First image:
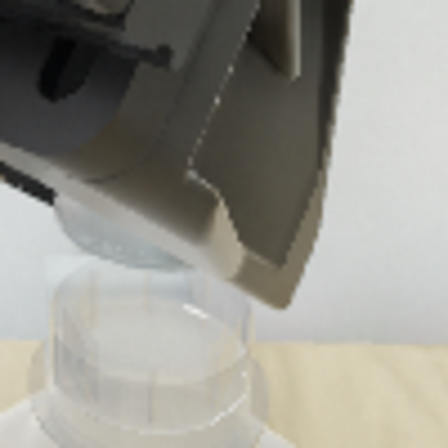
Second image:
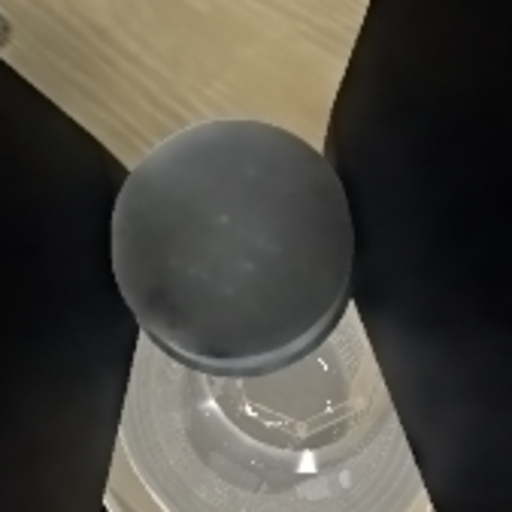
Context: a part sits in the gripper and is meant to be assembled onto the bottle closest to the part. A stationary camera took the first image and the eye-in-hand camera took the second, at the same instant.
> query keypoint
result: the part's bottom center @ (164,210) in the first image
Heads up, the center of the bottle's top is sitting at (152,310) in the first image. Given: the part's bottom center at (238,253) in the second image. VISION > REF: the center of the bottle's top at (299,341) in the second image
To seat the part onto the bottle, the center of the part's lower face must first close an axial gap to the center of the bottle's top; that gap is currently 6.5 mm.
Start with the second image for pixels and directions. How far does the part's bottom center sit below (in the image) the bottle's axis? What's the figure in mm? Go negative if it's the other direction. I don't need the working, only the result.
-9.6

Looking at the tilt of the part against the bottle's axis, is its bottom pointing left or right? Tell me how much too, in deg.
right, 4 degrees

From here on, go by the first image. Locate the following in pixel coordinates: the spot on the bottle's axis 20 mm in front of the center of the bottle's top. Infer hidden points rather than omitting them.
(161,170)

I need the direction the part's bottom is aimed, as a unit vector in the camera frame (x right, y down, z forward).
[0.04, 0.94, 0.35]

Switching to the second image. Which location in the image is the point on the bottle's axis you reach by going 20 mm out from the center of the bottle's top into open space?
(313,318)

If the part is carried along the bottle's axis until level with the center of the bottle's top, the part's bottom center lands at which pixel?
(238,264)

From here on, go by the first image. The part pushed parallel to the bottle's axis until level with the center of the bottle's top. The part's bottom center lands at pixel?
(162,252)
